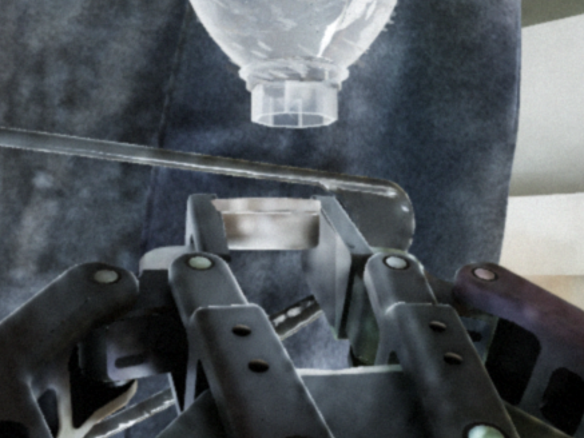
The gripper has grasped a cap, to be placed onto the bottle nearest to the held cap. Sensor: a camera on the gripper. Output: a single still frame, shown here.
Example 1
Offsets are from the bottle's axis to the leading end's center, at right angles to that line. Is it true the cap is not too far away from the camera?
Yes
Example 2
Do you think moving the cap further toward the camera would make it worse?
Yes
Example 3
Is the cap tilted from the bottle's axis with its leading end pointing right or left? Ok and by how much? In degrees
1° left
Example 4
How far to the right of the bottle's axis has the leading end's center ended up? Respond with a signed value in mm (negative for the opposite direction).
-7.3
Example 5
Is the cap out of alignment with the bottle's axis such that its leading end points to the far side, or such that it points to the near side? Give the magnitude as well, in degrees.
0°
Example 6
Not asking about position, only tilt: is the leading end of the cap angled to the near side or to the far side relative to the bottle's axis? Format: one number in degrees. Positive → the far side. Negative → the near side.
0
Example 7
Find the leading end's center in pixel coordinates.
x=264, y=201
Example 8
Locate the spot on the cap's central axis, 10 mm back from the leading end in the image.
x=264, y=240
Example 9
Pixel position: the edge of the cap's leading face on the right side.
x=320, y=201
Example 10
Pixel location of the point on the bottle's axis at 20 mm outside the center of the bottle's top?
x=293, y=195
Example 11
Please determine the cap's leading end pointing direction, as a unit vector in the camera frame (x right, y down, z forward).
[0.01, -0.99, 0.10]
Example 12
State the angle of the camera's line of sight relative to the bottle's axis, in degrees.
79
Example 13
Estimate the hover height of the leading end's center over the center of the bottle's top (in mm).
21.9
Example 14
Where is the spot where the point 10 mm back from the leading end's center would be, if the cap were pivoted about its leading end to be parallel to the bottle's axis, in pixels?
x=263, y=240
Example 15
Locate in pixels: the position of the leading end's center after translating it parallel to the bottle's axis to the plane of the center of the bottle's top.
x=266, y=116
